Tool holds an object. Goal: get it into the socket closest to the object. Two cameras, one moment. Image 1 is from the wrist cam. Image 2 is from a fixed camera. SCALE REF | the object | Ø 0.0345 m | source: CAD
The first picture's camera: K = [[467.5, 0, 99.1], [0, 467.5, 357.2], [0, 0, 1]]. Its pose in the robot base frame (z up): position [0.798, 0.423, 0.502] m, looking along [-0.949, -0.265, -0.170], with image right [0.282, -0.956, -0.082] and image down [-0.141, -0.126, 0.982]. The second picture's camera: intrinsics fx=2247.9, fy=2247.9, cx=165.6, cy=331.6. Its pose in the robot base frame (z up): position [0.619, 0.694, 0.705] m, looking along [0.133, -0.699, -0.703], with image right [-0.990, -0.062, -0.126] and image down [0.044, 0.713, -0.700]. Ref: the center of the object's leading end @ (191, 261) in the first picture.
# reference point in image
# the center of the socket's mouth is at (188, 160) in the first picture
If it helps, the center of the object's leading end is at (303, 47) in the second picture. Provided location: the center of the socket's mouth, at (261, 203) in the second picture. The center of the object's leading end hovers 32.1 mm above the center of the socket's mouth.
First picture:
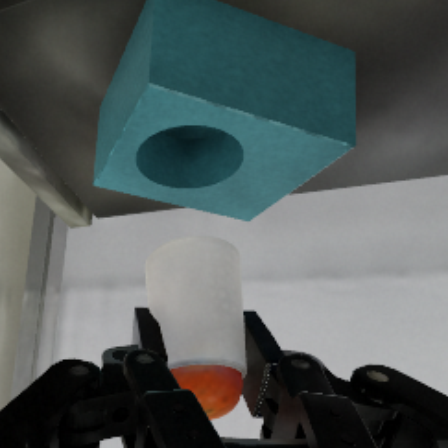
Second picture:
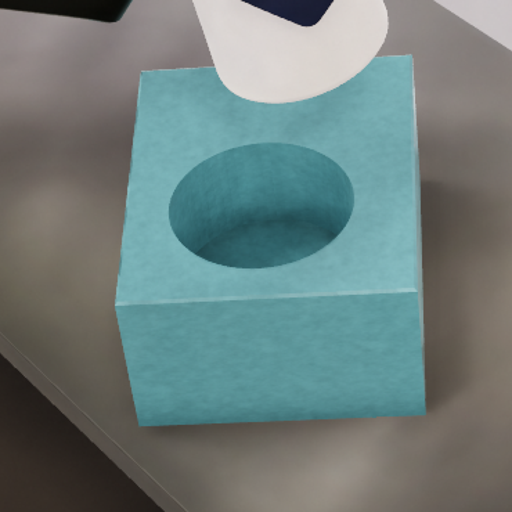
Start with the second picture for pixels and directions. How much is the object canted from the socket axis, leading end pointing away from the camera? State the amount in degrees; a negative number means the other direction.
-2

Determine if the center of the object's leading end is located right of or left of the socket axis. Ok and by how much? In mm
Right, 12 mm

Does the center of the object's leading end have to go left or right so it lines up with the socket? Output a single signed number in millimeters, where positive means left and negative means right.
12

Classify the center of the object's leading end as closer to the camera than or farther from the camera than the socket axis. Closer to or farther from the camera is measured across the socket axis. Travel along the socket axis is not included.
Farther

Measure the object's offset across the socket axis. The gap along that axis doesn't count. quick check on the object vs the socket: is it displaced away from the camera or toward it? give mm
away from the camera, 8 mm

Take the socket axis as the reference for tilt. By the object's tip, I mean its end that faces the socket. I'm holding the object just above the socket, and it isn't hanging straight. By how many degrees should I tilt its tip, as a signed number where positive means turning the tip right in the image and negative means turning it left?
-12°

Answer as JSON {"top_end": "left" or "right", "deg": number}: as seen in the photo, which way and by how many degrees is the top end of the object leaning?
{"top_end": "left", "deg": 12}
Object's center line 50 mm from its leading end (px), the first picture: (200, 391)
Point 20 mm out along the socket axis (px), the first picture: (185, 213)
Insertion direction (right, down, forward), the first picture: [0.08, -0.98, 0.17]
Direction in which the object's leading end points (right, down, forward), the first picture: [0.02, -0.93, 0.36]
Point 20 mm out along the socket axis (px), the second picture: (251, 127)
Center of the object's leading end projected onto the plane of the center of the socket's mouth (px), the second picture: (316, 171)
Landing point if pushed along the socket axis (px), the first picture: (195, 181)
